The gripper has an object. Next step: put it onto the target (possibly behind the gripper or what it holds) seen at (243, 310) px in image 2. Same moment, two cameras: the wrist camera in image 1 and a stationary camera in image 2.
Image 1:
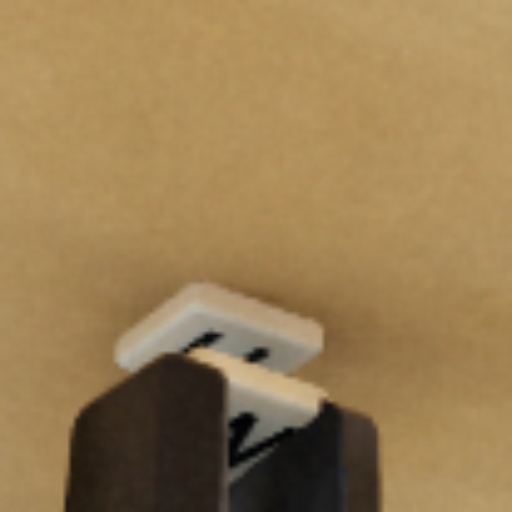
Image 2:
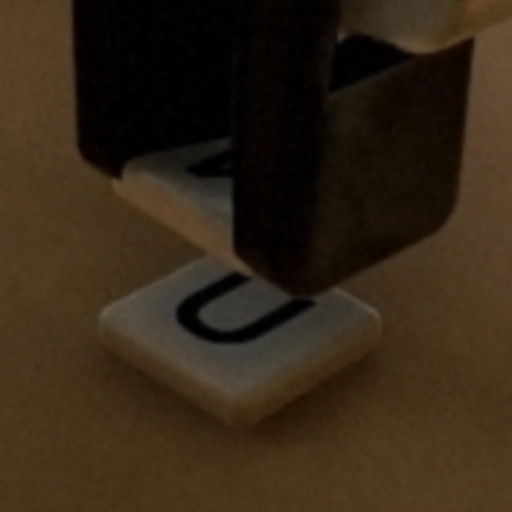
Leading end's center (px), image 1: (217, 407)
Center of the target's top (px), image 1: (218, 361)
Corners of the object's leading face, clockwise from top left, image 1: (103, 426), (197, 339), (332, 387), (234, 466)
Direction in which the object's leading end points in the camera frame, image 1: [-0.09, -0.71, 0.70]
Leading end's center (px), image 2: (254, 217)
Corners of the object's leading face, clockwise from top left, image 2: (104, 192), (258, 160), (397, 242), (249, 284)
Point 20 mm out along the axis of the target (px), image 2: (248, 122)
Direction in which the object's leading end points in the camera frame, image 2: [-0.27, 0.88, 0.39]
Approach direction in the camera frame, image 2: [-0.15, 0.83, 0.54]
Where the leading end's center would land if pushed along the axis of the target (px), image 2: (252, 288)
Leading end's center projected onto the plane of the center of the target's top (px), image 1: (219, 346)
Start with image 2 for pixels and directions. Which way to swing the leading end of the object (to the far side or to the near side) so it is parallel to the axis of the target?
Far side
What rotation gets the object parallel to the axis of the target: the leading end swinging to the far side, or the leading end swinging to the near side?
Far side
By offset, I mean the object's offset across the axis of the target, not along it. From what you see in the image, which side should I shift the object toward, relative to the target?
The left
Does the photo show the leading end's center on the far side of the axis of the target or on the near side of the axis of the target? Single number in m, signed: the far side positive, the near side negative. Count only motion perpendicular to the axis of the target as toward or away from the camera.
0.0035
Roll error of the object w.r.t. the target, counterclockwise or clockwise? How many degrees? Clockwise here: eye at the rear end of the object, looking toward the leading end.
2 degrees clockwise
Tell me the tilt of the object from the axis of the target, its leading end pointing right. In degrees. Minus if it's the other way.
-9
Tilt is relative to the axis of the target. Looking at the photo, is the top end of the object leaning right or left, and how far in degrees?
Right, 9°
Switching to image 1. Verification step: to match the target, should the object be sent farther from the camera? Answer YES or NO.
YES
